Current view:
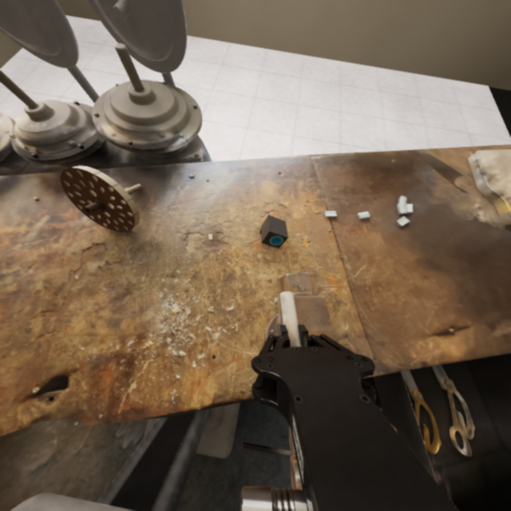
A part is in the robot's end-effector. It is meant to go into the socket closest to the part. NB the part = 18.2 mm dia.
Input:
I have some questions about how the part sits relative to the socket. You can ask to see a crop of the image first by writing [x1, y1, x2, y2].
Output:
[210, 170, 400, 360]
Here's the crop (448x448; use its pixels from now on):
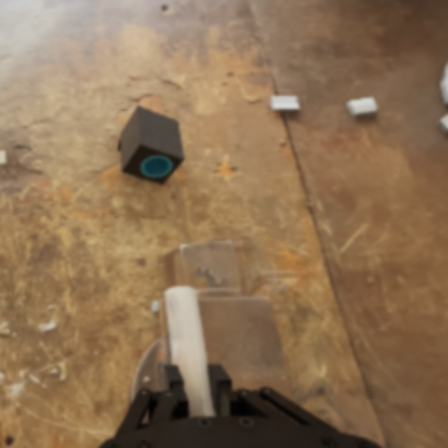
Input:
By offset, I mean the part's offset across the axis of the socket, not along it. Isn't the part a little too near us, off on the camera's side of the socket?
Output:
Yes
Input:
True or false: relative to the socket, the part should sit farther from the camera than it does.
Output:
True
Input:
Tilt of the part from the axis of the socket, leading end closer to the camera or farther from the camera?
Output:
Closer
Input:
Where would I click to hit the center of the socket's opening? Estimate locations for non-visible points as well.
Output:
[156, 166]
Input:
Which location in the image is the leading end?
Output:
[180, 291]
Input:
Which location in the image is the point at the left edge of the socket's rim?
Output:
[143, 168]
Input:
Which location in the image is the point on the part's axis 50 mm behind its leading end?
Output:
[192, 386]
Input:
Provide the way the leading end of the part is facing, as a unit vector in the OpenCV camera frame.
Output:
[-0.01, -0.83, 0.55]
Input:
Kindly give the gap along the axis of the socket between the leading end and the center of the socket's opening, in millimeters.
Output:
115.8 mm
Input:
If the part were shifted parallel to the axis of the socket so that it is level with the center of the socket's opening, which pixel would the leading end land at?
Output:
[163, 154]
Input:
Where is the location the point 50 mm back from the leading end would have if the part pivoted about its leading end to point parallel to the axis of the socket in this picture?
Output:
[191, 385]
